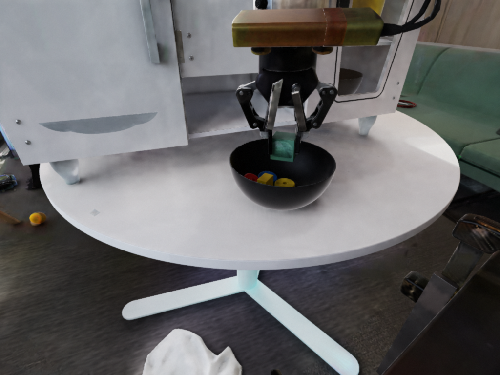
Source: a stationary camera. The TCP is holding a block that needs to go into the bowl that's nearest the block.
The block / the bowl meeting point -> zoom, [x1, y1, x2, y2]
[160, 60, 390, 290]
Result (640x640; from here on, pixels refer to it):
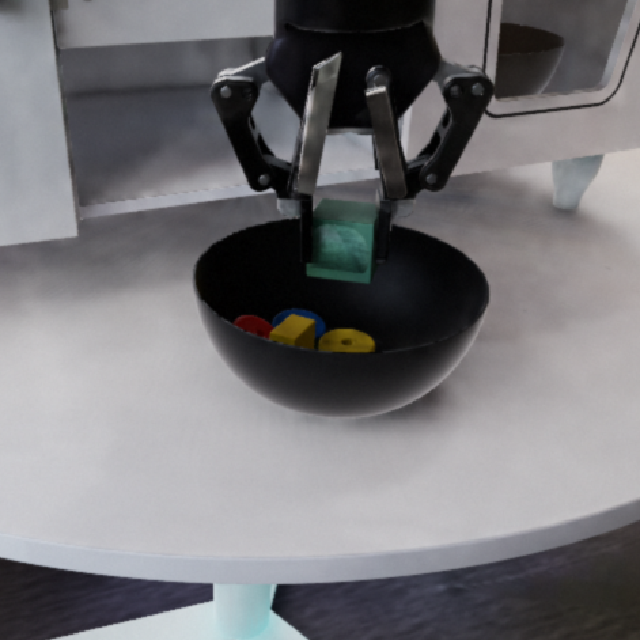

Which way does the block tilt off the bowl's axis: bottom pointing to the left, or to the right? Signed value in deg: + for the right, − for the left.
2

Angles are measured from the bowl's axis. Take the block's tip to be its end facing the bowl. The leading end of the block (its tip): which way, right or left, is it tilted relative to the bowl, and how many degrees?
Right, 2°

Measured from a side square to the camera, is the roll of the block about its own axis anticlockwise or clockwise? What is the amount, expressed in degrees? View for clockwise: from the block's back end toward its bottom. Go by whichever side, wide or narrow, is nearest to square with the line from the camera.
Clockwise, 12°

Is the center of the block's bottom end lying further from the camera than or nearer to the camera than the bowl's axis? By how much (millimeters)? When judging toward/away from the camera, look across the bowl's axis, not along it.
Nearer, 1 mm

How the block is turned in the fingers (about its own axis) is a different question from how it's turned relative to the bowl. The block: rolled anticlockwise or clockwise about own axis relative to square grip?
Clockwise

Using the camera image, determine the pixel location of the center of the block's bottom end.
(344,269)

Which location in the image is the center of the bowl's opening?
(338,274)

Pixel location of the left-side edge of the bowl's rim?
(198,263)

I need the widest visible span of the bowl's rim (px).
291 px

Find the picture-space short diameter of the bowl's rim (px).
132 px

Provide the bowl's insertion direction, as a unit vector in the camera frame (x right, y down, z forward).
[-0.01, 0.84, 0.55]

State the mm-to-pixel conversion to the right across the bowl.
1.7

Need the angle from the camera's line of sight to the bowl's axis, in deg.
63°

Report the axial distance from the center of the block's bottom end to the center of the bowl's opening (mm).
4 mm

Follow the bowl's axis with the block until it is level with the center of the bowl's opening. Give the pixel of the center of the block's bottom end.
(343,274)

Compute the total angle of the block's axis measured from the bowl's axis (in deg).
2°
